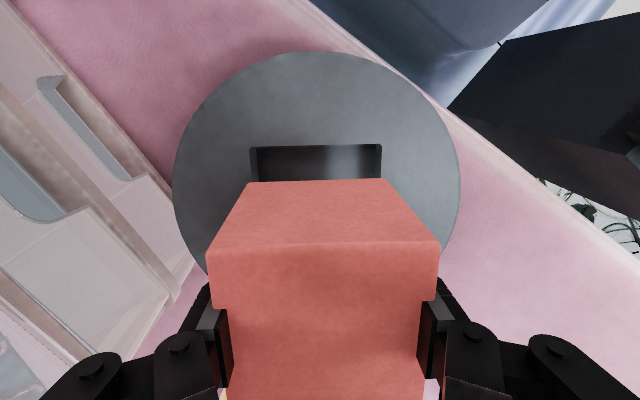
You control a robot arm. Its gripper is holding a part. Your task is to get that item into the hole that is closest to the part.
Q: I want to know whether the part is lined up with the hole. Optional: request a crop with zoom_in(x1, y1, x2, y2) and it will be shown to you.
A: zoom_in(160, 10, 550, 400)
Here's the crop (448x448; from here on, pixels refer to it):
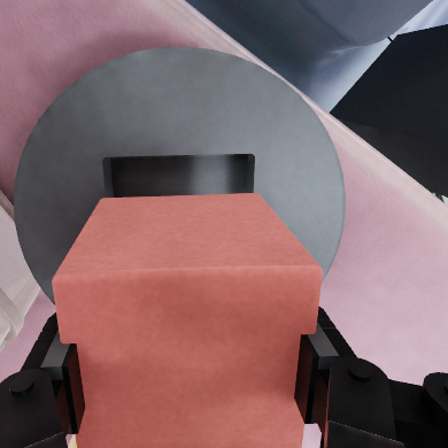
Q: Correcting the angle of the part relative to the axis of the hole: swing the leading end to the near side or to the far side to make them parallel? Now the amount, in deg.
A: 1.1° to the near side
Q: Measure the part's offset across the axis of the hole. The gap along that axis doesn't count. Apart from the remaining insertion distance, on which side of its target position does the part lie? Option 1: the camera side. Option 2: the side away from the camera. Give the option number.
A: 2
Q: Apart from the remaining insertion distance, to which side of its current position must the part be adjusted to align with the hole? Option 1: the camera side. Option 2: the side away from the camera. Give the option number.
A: 1
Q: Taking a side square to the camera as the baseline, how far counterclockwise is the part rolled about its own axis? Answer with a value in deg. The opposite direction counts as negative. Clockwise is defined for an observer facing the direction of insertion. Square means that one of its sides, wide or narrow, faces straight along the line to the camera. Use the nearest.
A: -2.3
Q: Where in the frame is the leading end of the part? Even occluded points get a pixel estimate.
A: (182, 267)
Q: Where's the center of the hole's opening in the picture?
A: (180, 227)
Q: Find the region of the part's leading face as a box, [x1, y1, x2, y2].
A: [99, 191, 260, 334]
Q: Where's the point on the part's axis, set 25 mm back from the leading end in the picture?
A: (184, 296)
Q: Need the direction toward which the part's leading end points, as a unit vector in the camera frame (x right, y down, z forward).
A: [-0.04, -0.34, 0.94]
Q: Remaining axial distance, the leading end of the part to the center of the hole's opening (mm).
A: 26.7 mm
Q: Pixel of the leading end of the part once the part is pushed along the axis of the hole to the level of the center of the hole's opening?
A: (182, 243)
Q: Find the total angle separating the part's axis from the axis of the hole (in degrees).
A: 2.1
